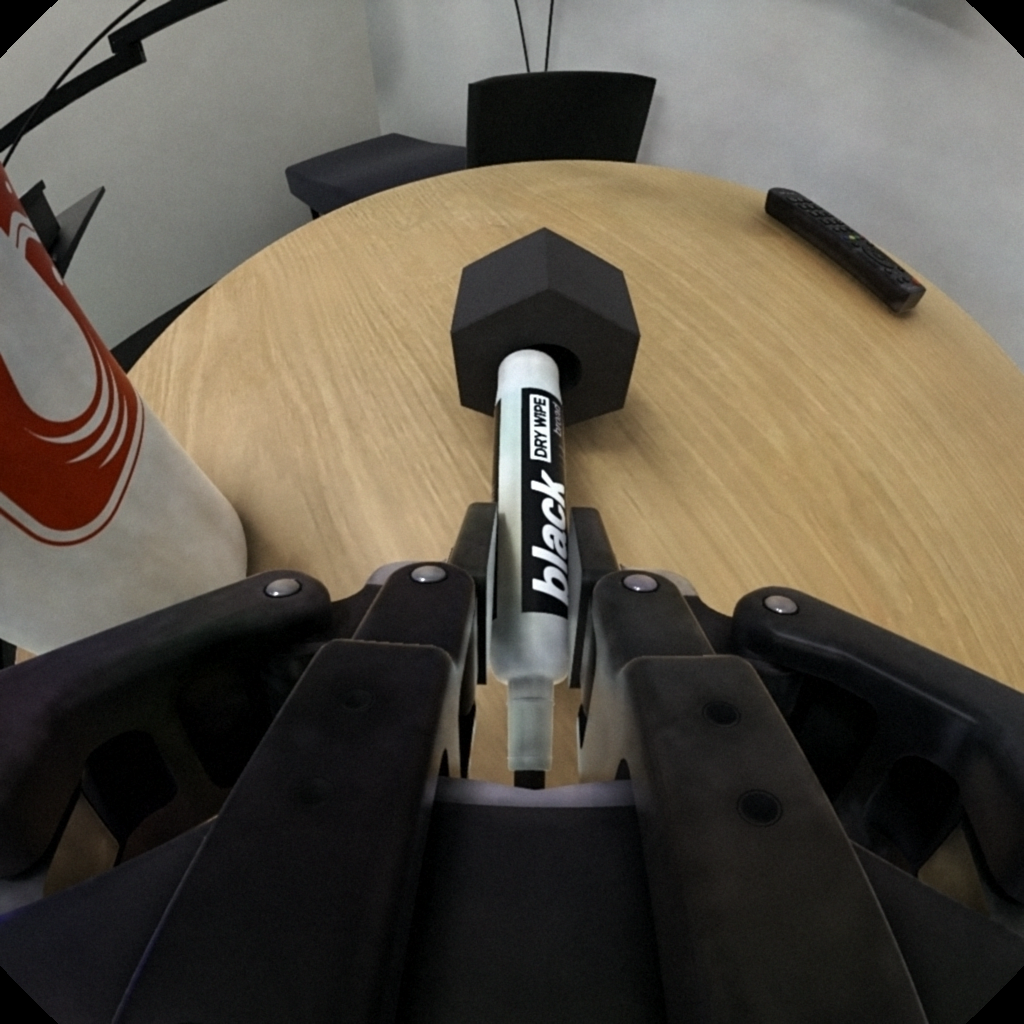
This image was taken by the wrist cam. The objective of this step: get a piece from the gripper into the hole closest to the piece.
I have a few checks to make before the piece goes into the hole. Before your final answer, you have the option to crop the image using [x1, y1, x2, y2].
[330, 290, 640, 600]
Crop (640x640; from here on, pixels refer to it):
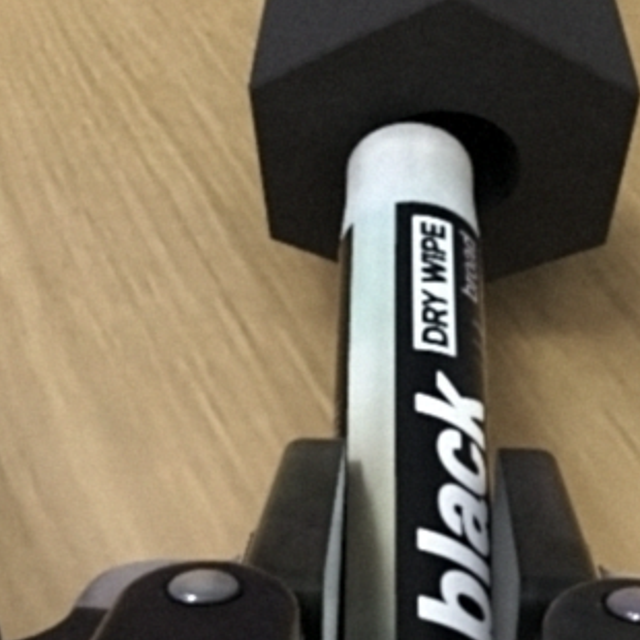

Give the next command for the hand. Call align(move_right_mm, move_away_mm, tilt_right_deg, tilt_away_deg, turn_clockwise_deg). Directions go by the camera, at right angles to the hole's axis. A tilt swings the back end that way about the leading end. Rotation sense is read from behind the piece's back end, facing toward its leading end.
align(5.0, 1.9, -1, 5, 0)
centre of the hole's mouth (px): (442, 170)
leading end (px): (409, 170)
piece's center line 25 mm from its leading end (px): (410, 288)
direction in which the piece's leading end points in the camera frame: [0.02, -0.82, 0.57]
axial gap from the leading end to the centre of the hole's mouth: 2.0 mm
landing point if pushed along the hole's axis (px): (409, 161)
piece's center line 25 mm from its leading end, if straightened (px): (409, 298)
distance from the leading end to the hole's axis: 5.4 mm
